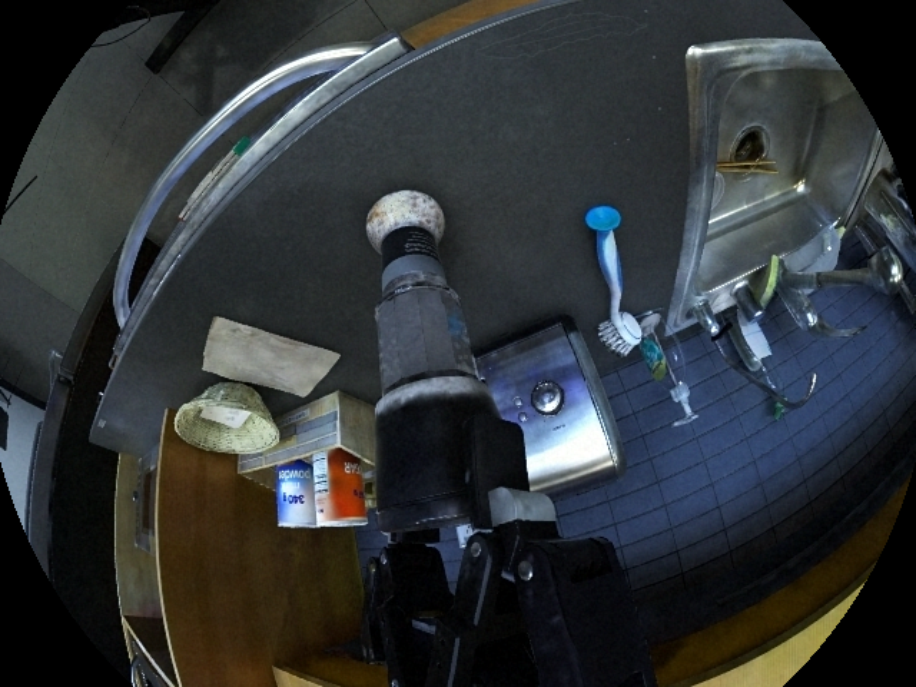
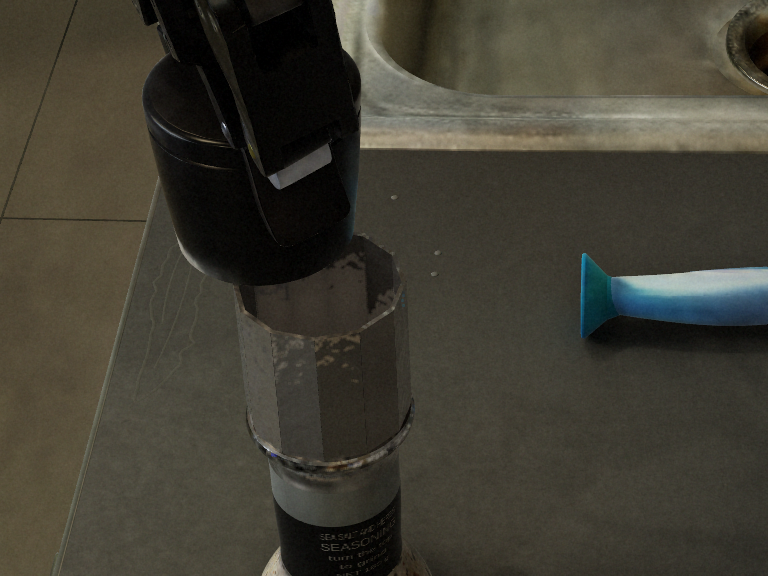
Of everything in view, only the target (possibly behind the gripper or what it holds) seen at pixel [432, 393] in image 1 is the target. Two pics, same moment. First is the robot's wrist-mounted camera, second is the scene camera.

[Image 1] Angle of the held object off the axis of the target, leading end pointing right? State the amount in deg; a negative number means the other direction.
0

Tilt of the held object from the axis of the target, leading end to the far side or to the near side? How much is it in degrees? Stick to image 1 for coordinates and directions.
0°

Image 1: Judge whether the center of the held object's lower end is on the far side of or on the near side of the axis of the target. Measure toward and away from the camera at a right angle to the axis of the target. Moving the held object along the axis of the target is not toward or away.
near side

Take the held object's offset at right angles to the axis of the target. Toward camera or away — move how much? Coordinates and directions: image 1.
16.8 mm away from the camera.

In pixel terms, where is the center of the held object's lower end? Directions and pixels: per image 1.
x=433, y=403

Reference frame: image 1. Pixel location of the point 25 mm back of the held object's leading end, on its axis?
x=443, y=458

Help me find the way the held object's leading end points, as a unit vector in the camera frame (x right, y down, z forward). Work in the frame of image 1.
[-0.20, -0.83, 0.53]

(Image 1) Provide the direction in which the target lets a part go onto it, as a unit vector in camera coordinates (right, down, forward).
[-0.19, -0.83, 0.52]

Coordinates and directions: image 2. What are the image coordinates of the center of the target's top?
x=318, y=281

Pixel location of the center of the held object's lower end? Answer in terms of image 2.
x=266, y=232

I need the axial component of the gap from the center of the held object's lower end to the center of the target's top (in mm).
12.0

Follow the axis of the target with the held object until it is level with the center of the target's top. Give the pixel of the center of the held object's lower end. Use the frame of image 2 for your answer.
x=269, y=264

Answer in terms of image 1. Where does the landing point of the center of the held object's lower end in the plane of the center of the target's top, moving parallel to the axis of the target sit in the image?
x=429, y=378
